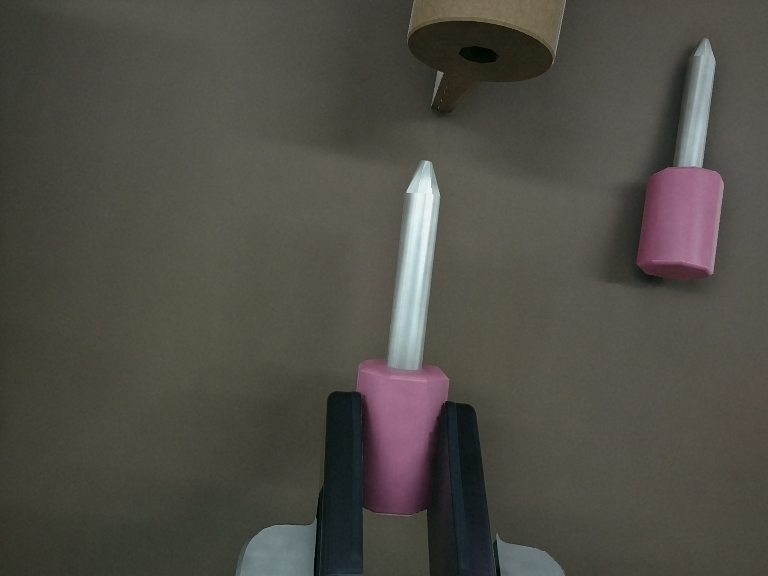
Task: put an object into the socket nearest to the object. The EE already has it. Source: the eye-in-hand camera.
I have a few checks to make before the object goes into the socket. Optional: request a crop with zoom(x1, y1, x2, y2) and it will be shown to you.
zoom(280, 0, 710, 430)
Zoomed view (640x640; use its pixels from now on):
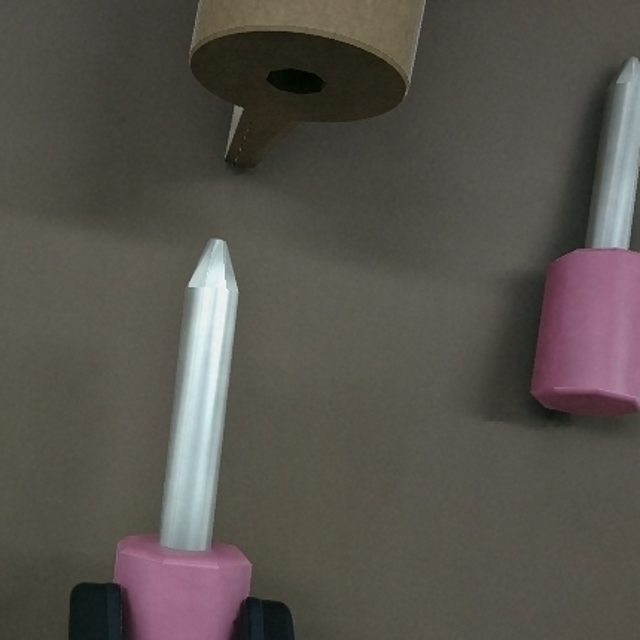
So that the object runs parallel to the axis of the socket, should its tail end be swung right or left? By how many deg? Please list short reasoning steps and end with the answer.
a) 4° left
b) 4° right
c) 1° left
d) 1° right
Leading end at x=217, y=239
50 mm back along its center line: x=178, y=600
If it were straight, that would be at x=150, y=597
The difference has a component of 27.5 px right
At about 7.23 px/mm, that's 27.5 / 7.23 = 3.8 mm
Its tail end leans asin(3.8 / 50) = 4° that way, so its leading end points left
So: a
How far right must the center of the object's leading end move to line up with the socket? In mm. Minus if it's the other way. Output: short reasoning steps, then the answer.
Leading end at x=217, y=239, socket at x=295, y=81
Gap along the axis ≈ 23.8 mm
Pushed straight in, it lands at x=249, y=65
Its miss has a component of 48.5 px left
Scale that way ≈ 7.31 px/mm
Offset = 48.5 / 7.31 = 6.6 mm
So: +6.6
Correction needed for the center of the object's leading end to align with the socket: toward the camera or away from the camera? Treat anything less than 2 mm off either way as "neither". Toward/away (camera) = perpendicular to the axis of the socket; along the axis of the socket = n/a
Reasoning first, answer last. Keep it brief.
Leading end at x=217, y=239, socket at x=295, y=81
Gap along the axis ≈ 23.8 mm
Pushed straight in, it lands at x=249, y=65
Its miss has a component of 8.6 px toward the camera
Scale that way ≈ 2.97 px/mm
Offset = 8.6 / 2.97 = 2.9 mm
So: away
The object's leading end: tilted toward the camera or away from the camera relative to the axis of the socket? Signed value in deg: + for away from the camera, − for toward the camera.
-1
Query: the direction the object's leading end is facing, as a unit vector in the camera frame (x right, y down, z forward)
[0.11, -0.99, -0.04]
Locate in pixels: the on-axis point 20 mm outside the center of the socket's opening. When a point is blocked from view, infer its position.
x=269, y=224
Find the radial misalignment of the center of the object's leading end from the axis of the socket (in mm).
7.2 mm
